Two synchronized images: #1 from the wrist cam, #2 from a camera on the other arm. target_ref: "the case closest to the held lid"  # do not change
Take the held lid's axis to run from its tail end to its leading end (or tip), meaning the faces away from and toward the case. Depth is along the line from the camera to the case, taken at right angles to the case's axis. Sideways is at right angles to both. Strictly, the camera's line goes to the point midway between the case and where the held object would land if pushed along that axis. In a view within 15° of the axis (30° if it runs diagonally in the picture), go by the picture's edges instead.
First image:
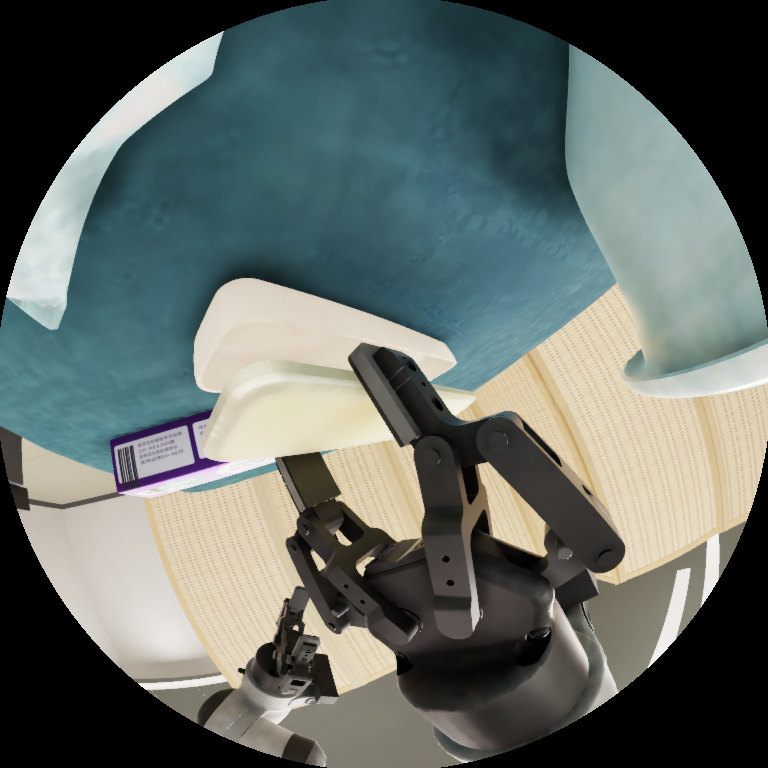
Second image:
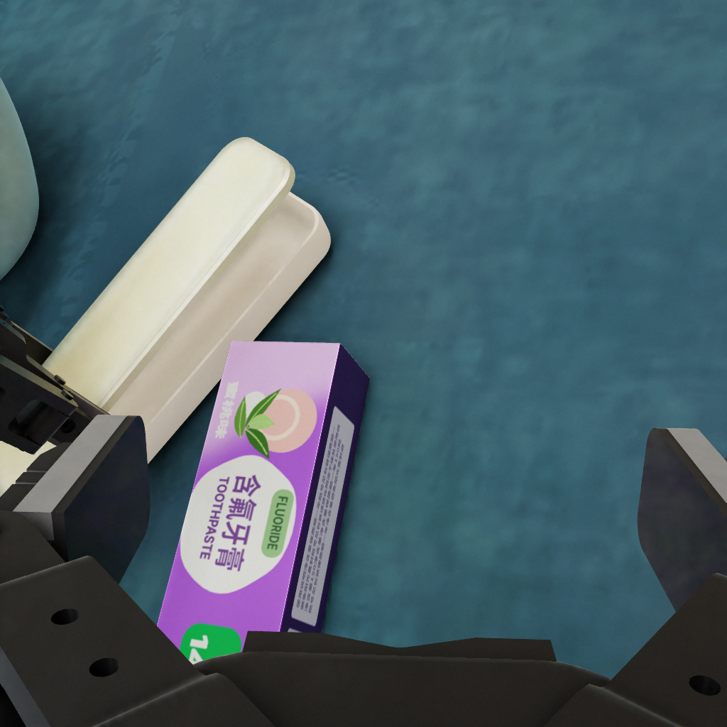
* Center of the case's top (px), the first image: (374, 371)
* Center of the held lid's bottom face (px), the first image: (393, 411)
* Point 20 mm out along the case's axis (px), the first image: (388, 401)
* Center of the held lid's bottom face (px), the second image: (136, 319)
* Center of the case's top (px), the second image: (167, 344)
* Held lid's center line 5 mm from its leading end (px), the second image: (128, 314)
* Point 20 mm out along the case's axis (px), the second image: (144, 325)
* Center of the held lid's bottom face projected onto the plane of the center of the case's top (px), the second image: (166, 344)
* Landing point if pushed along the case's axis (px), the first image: (374, 371)
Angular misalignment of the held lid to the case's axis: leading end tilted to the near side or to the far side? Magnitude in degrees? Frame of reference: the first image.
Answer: Far side, 7 deg
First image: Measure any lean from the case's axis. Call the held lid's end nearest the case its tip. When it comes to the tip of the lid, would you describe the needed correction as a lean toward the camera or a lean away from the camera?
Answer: Toward
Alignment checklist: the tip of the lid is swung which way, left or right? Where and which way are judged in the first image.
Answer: left
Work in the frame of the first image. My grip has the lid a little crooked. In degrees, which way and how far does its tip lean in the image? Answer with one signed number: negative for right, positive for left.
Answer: 5°
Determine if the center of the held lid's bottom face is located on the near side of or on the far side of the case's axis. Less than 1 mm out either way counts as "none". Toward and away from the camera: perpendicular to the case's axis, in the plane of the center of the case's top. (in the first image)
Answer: none
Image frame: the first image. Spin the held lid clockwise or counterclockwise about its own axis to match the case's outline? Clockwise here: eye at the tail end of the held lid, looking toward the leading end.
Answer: Counterclockwise
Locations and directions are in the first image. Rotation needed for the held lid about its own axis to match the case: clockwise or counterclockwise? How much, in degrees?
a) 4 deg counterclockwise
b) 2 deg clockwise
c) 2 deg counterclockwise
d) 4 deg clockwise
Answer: c
